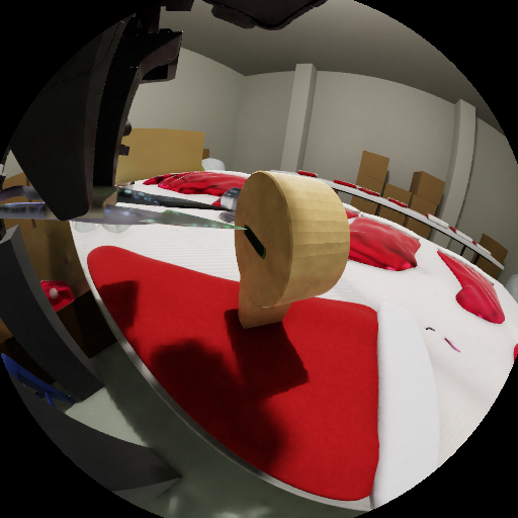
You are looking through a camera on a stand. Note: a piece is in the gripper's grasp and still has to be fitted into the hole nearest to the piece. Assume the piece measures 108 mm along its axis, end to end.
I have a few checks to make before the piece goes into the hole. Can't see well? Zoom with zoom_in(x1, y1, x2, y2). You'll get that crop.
zoom_in(60, 70, 360, 370)
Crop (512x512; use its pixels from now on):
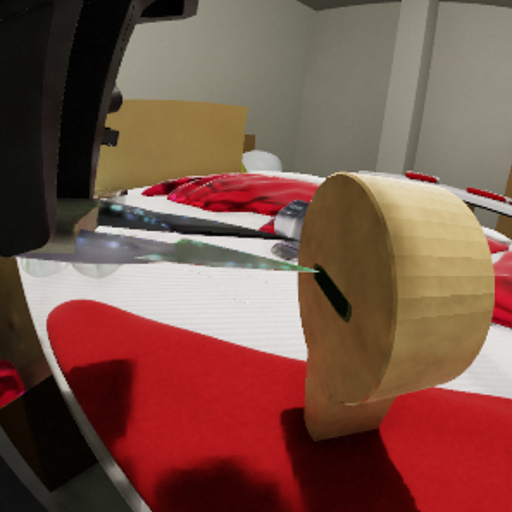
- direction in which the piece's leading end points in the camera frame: [0.84, 0.06, 0.53]
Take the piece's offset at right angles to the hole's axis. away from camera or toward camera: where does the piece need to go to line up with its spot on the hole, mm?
away from camera, 5 mm
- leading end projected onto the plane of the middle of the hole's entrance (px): (336, 256)
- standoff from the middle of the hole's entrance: 6 mm
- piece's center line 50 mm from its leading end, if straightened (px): (85, 271)
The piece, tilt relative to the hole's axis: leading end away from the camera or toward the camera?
away
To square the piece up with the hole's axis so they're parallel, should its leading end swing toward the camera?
yes
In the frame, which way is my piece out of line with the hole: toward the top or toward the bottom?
top
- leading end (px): (313, 256)
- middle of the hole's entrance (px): (329, 289)
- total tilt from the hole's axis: 12.1°
